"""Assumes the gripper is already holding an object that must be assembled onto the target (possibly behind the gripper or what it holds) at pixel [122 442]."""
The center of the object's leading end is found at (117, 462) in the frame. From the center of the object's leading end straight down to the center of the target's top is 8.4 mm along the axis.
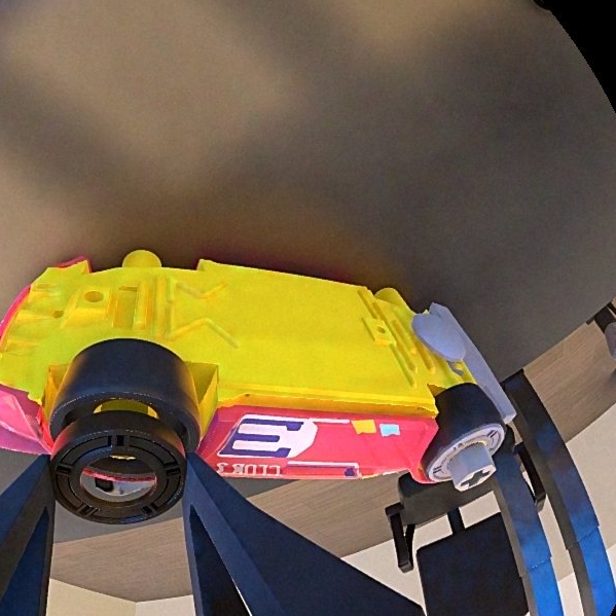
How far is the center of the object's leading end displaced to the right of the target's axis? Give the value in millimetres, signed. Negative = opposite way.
-0.5
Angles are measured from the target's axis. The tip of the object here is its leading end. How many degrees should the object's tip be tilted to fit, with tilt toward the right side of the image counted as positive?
5.6°
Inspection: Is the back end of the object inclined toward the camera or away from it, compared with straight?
The back end is inclined 14.6° toward the camera.
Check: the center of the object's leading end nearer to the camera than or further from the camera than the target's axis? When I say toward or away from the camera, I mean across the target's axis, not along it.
nearer
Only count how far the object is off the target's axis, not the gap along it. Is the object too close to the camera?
Yes.
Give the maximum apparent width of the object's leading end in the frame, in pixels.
133
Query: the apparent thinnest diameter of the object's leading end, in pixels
94
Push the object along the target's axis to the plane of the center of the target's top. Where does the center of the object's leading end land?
(120, 438)
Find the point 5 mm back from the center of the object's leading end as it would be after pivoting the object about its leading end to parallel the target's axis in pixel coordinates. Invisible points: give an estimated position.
(116, 476)
